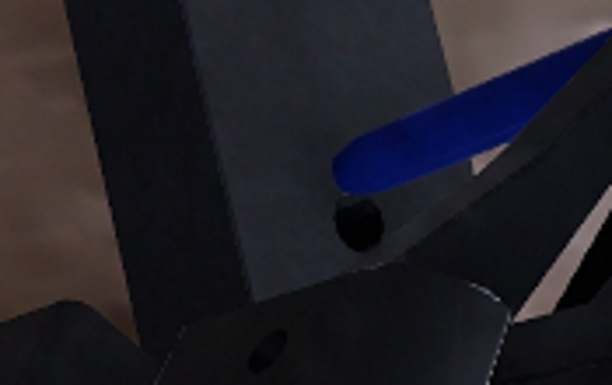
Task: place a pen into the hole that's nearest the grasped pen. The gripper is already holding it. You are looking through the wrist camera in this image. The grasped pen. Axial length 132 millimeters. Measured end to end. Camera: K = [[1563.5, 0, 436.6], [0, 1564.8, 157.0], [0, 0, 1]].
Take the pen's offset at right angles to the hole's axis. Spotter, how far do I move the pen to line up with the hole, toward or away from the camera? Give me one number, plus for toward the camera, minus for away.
-6 mm
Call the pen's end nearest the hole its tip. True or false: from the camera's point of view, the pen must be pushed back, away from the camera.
True
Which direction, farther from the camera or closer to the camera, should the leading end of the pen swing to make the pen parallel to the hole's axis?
Farther
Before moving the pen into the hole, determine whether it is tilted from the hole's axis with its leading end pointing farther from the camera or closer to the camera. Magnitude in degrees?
Closer, 7°
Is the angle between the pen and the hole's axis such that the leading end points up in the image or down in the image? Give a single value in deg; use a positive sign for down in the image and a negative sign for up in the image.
0
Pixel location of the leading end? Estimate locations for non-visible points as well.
x=348, y=173
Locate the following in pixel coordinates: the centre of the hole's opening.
x=359, y=222
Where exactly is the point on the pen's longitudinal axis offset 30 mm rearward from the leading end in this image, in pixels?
x=526, y=100
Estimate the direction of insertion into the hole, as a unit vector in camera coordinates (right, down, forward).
[-0.67, 0.26, 0.69]
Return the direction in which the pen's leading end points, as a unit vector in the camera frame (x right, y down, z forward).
[-0.74, 0.30, 0.60]
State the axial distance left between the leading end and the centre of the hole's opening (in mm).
8 mm
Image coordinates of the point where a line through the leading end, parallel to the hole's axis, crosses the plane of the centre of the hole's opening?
x=309, y=189
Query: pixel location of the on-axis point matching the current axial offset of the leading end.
x=398, y=207
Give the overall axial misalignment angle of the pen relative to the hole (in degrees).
7°
